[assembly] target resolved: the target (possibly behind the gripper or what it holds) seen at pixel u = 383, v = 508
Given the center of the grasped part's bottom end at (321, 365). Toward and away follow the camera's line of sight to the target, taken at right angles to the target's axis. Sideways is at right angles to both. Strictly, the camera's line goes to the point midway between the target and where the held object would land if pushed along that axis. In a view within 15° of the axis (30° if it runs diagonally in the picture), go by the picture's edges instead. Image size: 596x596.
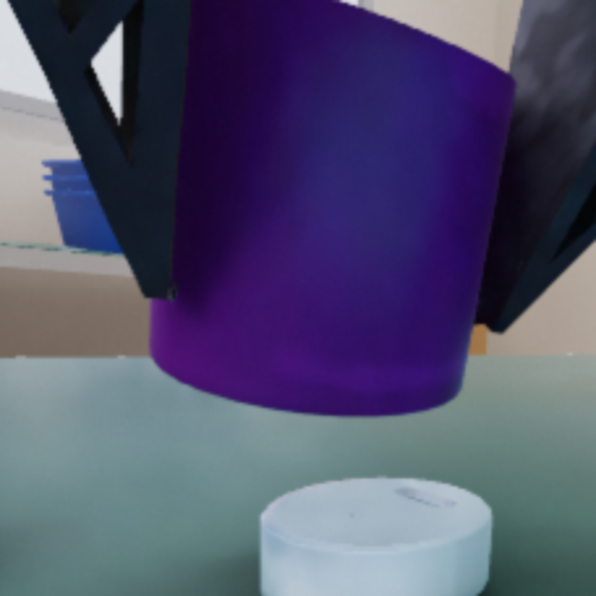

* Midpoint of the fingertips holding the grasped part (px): (321, 285)
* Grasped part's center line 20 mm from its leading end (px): (344, 155)
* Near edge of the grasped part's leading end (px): (309, 416)
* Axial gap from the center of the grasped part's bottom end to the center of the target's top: 15.1 mm
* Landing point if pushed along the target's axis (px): (318, 508)
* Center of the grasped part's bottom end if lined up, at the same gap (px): (388, 369)
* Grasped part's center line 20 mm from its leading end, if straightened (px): (325, 153)
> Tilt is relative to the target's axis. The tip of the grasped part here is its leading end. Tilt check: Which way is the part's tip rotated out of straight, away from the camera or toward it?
The tip is rotated 10° away from the camera.
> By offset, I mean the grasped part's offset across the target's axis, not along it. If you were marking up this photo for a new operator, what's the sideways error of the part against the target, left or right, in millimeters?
Left, 6.3 mm
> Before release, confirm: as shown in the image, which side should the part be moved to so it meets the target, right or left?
Right
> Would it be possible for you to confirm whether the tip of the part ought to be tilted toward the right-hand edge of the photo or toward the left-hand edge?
It ought to be tilted toward the right-hand edge.
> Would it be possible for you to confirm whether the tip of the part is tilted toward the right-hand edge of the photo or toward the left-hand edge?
It is tilted toward the left-hand edge.
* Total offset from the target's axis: 6.3 mm
